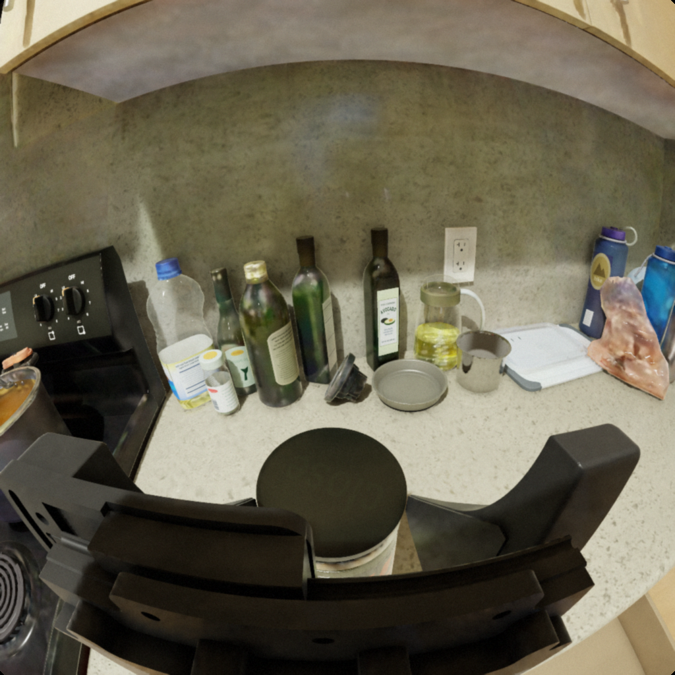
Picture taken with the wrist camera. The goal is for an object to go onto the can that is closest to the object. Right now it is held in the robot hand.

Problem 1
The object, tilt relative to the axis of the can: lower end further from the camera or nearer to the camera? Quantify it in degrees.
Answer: 8° further
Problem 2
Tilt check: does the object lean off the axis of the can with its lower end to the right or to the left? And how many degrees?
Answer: 4° left
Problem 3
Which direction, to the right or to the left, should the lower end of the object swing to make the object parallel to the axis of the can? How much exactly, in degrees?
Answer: 4° right
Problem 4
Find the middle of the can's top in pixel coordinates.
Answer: x=332, y=503
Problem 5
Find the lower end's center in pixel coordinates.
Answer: x=331, y=492
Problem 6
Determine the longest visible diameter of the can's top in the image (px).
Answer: 136
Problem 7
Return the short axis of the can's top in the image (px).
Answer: 110
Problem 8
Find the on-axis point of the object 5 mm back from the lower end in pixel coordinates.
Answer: x=331, y=488
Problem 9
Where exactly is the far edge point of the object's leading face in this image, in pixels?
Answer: x=322, y=435
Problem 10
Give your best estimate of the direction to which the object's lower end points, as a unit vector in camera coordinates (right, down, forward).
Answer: [-0.01, 0.81, 0.59]
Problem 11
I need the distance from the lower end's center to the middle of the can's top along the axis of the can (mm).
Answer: 8.1
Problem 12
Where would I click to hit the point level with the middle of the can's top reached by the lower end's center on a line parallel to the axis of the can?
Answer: x=332, y=500
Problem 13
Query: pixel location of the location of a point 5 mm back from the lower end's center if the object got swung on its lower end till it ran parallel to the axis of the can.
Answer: x=330, y=487
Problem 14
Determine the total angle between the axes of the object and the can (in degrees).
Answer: 9
